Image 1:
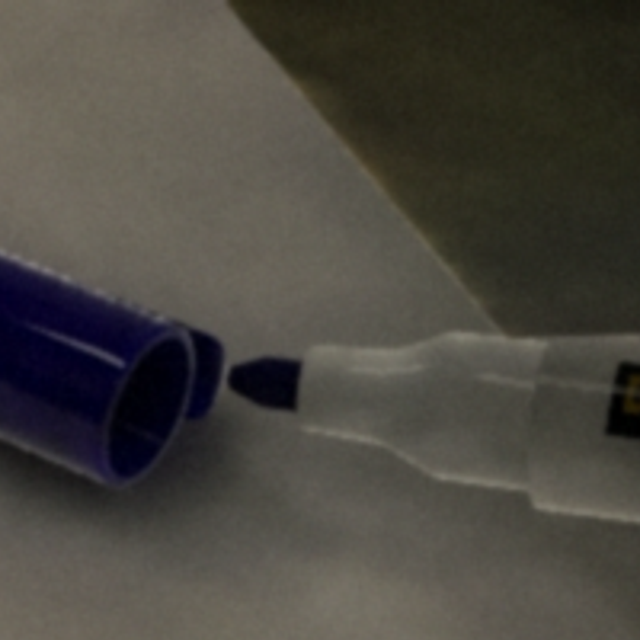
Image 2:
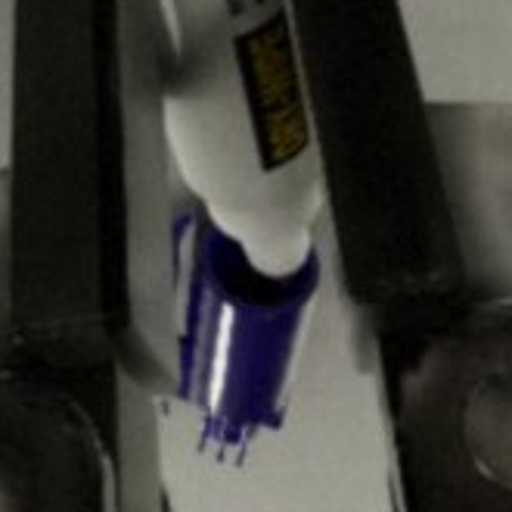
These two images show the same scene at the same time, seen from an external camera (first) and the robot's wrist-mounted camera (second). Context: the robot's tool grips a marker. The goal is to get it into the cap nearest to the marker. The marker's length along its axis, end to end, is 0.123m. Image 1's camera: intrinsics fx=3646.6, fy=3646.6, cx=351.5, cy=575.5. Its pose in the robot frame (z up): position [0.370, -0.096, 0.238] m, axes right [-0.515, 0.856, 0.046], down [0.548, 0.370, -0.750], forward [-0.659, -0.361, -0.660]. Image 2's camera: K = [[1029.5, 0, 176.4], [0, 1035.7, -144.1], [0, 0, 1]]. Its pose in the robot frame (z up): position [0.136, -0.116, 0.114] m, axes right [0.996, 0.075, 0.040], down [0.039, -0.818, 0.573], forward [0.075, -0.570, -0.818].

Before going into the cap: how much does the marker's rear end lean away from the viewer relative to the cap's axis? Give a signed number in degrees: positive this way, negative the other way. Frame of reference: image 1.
7

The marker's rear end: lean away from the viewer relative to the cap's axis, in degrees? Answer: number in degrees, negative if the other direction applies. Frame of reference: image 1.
7

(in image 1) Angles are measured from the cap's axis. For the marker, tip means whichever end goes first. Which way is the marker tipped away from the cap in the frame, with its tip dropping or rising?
dropping

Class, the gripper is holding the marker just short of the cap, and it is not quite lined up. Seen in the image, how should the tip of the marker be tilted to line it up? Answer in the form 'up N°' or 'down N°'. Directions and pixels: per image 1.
up 15°

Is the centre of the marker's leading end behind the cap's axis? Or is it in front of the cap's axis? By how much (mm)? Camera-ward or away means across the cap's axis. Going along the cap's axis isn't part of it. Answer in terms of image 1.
In front, 6 mm

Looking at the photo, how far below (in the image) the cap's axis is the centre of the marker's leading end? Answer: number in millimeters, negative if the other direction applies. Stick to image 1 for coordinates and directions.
-5

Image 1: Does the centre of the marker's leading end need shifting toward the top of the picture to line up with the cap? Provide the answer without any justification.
No
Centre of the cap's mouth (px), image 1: [148, 407]
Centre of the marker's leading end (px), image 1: [225, 376]
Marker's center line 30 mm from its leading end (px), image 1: [566, 420]
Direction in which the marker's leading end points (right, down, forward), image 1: [-0.96, -0.13, 0.25]
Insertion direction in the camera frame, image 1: [-0.86, -0.37, 0.36]
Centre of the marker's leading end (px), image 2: [284, 276]
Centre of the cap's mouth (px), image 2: [260, 259]
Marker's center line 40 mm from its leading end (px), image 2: [235, 71]
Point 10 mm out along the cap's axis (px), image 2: [270, 210]
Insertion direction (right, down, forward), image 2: [-0.07, 0.82, 0.57]
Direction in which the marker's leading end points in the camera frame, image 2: [0.18, 0.73, 0.65]
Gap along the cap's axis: 8 mm
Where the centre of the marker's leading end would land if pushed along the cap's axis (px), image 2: [275, 317]
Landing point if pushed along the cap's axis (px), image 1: [144, 342]

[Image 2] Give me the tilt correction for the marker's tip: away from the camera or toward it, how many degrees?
Toward the camera, 11°
